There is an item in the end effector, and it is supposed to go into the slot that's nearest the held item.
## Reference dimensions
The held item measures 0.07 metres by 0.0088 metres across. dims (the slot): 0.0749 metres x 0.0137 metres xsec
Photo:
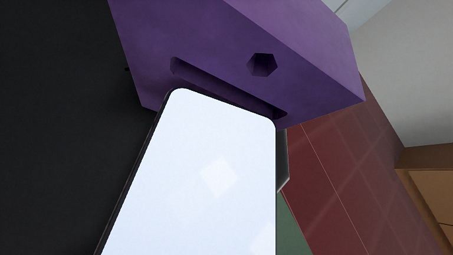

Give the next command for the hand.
Tilt the item's back end 2° to the left and 2° further from the camera, pivoting on its leading end. Turn it 5° clockwise, as seen from its back end. Move the item 2.2 mm to the right and 6.9 mm nearer to the camera. Then guide it straight in.
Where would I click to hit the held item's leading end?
(228, 104)
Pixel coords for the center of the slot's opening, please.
(234, 94)
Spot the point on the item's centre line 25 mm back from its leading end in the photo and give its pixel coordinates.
(221, 140)
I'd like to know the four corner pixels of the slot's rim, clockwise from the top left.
(170, 54), (289, 113), (274, 120), (169, 73)
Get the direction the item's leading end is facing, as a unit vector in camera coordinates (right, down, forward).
[0.16, -0.89, 0.43]
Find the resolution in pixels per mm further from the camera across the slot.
1.0
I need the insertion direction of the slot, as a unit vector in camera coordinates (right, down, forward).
[0.20, -0.90, 0.39]
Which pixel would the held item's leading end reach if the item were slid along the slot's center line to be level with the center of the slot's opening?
(229, 100)
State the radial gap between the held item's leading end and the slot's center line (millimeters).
7.3 mm
